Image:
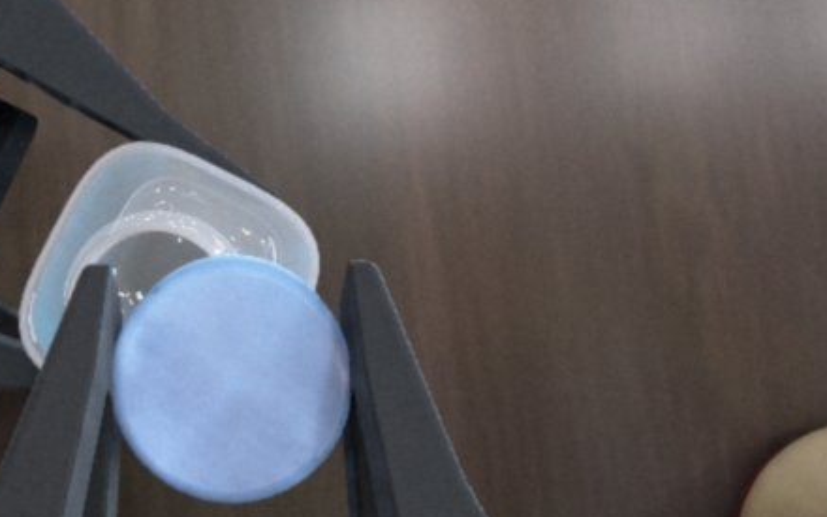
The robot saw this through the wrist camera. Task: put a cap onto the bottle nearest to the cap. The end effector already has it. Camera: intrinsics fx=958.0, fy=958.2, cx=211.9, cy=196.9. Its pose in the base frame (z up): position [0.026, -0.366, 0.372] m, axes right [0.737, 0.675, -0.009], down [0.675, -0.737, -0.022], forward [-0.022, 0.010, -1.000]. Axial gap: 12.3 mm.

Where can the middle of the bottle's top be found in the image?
[150, 313]
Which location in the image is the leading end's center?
[232, 363]
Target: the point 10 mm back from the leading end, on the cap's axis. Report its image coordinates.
[231, 375]
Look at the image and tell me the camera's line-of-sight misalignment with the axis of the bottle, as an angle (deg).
7.0
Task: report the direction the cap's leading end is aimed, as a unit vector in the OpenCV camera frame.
[0.03, 0.02, 1.00]
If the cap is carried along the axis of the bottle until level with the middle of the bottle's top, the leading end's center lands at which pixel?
[231, 351]
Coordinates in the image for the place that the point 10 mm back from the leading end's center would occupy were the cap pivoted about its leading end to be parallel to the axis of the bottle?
[232, 375]
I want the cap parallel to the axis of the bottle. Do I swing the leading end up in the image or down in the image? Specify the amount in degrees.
0.3° down
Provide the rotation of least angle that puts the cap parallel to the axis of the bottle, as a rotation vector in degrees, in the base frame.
[-1, 1, 0]
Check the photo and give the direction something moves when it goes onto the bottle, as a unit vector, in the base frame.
[0.00, 0.00, -1.00]
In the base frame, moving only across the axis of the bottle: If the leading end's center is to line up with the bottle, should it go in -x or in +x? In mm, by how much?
13.0 mm -x
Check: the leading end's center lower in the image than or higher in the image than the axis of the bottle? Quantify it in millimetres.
5.7 mm lower
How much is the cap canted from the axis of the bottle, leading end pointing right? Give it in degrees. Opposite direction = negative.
1.1
